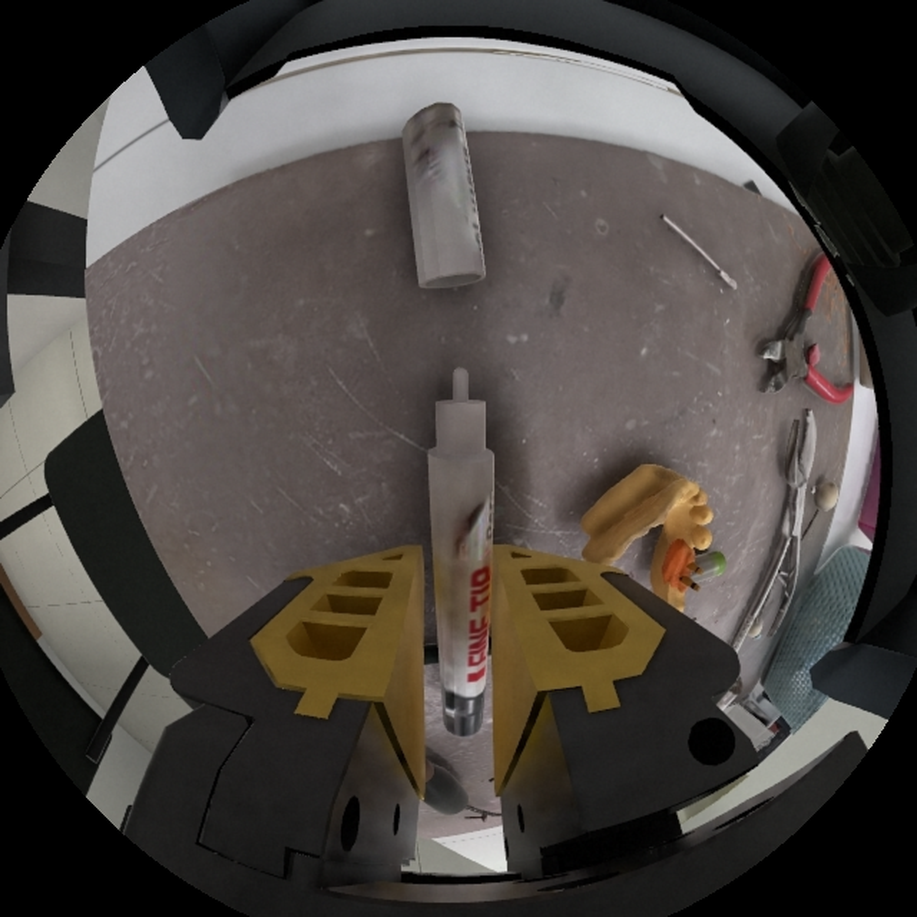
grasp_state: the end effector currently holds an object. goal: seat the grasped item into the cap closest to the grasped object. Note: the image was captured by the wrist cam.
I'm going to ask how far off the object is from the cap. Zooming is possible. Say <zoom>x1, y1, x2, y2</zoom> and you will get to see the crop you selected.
<zoom>230, 230, 610, 610</zoom>
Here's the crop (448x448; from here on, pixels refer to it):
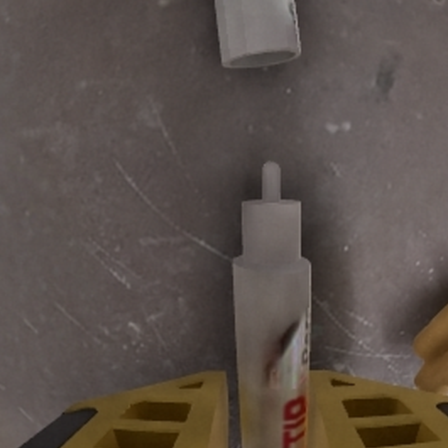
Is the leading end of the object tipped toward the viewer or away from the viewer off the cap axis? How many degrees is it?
away, 4.1 degrees
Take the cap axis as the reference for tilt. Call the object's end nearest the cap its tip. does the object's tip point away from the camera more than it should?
yes
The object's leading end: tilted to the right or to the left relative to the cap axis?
right
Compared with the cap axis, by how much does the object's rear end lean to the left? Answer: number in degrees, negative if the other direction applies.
5.4
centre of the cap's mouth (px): x=261, y=59
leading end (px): x=270, y=161
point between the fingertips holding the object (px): x=266, y=385
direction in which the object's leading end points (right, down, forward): [-0.01, -0.97, -0.25]
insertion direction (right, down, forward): [-0.11, -0.94, -0.31]
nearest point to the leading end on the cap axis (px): x=272, y=160
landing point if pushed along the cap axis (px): x=259, y=56
